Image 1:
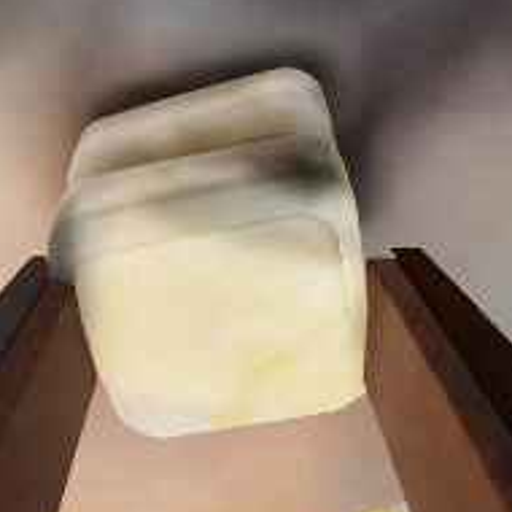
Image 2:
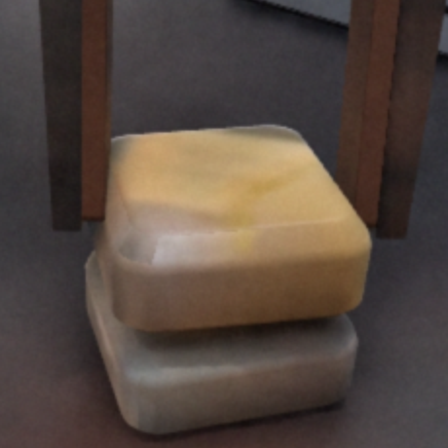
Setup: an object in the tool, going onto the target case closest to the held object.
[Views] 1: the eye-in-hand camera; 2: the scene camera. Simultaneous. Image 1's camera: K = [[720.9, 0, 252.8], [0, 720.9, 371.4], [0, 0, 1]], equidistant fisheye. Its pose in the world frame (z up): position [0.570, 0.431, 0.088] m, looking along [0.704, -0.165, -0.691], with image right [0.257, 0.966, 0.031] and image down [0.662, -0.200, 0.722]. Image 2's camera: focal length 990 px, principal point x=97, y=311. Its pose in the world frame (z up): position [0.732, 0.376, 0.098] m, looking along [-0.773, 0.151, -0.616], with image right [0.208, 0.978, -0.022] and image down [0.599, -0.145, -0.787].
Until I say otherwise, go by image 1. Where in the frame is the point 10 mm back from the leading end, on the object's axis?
x=222, y=321
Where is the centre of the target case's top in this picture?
x=222, y=249
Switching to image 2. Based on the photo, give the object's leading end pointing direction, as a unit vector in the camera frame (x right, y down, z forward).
[0.01, 0.81, 0.58]
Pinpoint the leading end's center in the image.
x=215, y=258
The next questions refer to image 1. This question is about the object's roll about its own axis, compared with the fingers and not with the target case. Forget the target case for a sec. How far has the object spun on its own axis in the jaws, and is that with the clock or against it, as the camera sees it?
11.9 degrees against the clock
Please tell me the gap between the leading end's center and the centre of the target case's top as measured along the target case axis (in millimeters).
3.4 mm
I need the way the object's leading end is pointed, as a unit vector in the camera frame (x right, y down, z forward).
[-0.04, -0.69, 0.72]
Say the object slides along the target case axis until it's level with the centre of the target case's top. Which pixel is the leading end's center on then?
x=221, y=253
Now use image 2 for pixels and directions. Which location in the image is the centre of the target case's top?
x=215, y=275
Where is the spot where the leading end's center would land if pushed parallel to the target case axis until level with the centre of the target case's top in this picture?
x=214, y=278
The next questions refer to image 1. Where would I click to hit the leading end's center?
x=221, y=270
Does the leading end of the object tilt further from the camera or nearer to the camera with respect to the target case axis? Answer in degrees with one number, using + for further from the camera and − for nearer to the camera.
2.6
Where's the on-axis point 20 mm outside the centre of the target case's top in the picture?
x=222, y=362
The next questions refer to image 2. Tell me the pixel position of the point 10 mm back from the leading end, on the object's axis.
x=219, y=196
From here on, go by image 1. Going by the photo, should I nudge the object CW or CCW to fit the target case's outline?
Nudge it 3.6° CCW.
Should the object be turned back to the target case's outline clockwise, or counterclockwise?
counterclockwise
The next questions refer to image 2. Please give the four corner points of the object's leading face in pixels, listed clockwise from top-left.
x=82, y=209, x=293, y=192, x=372, y=316, x=117, y=340
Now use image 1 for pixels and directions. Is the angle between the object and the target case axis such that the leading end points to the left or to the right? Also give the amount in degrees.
left, 0.5°
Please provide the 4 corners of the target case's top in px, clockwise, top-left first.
x=68, y=184, x=312, y=118, x=358, y=310, x=153, y=354
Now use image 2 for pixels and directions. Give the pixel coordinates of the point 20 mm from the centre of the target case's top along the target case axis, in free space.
x=223, y=152
